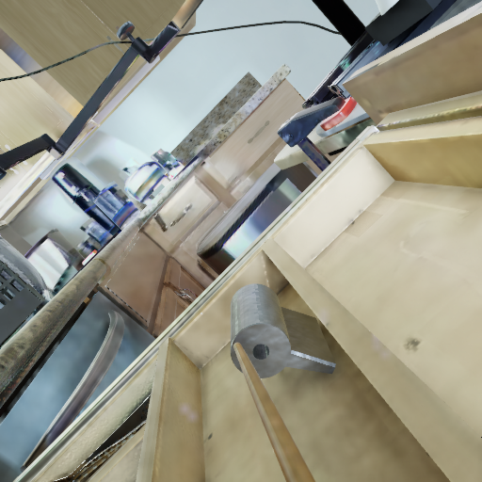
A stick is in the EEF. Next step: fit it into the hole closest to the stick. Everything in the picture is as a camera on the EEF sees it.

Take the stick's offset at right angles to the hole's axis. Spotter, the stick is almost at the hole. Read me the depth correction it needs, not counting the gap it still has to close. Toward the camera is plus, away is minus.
-4.1 mm
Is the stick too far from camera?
No
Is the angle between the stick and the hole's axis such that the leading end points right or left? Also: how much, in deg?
10 deg left
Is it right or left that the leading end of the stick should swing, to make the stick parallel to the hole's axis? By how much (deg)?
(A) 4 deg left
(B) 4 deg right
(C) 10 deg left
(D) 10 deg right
D
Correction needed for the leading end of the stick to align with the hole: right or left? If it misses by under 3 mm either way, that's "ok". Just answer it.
Right
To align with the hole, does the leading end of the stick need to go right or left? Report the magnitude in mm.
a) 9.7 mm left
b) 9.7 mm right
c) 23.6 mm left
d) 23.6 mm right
b
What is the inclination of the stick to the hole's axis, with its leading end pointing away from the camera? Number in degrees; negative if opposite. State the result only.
3
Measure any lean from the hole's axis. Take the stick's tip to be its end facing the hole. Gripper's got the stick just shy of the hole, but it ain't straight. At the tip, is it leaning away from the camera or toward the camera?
Away
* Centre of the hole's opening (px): (261, 351)
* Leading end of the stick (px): (237, 345)
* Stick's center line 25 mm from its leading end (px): (250, 374)
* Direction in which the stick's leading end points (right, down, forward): [-0.20, -0.19, 0.96]
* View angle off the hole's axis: 29 deg
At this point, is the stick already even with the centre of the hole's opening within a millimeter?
Yes
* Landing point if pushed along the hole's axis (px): (237, 344)
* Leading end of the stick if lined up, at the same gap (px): (261, 352)
